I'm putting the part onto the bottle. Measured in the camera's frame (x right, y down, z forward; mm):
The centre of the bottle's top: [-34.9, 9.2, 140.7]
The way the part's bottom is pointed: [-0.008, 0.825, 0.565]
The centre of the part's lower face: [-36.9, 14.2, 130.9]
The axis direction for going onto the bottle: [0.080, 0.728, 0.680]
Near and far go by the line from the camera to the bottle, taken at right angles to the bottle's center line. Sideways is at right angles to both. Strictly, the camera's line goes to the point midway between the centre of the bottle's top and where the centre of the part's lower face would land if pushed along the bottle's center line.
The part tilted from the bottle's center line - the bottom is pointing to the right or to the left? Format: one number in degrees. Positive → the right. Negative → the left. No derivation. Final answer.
-8
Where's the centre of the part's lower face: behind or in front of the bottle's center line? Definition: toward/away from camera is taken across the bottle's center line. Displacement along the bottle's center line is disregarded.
In front
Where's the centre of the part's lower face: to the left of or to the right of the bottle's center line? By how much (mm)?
Left, 6.2 mm
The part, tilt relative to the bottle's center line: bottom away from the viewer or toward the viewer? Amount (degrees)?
Toward, 6°
